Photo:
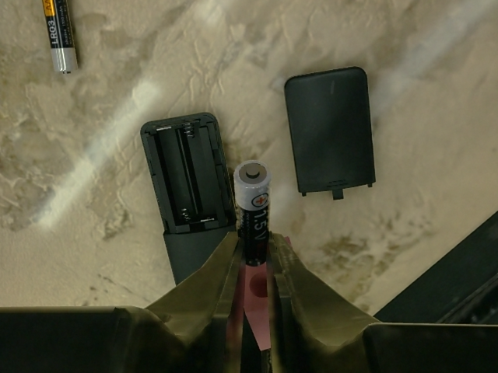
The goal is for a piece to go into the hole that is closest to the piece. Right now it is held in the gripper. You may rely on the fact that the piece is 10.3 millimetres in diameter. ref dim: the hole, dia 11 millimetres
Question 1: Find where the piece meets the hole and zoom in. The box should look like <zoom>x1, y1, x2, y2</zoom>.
<zoom>170, 180, 320, 330</zoom>
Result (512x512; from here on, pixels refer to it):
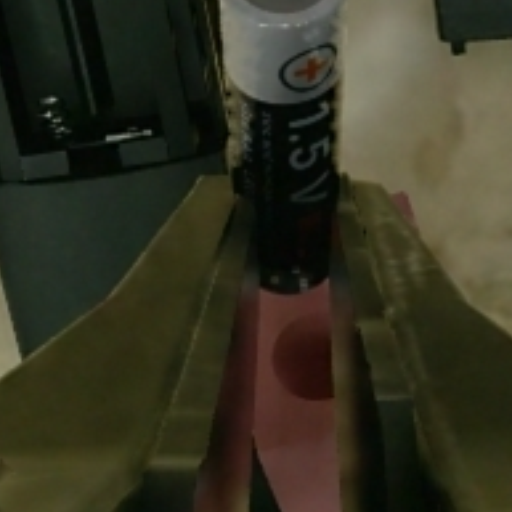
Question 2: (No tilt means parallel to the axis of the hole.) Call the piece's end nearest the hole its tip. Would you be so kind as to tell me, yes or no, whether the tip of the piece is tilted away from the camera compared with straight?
Yes
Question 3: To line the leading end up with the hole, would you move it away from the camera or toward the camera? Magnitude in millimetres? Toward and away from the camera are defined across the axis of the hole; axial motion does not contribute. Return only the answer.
Away, 0.3 mm
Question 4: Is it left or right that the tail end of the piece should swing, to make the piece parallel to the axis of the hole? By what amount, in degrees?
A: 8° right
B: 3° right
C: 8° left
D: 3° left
C
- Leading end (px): [287, 252]
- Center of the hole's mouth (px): [319, 355]
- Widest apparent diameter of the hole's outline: 97 px
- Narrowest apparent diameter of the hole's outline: 87 px
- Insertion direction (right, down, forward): [0.16, 0.63, 0.76]
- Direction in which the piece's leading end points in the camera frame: [0.02, 0.63, 0.78]
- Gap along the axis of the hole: 23.1 mm
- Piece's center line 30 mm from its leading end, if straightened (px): [233, 73]
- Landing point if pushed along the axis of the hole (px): [318, 357]
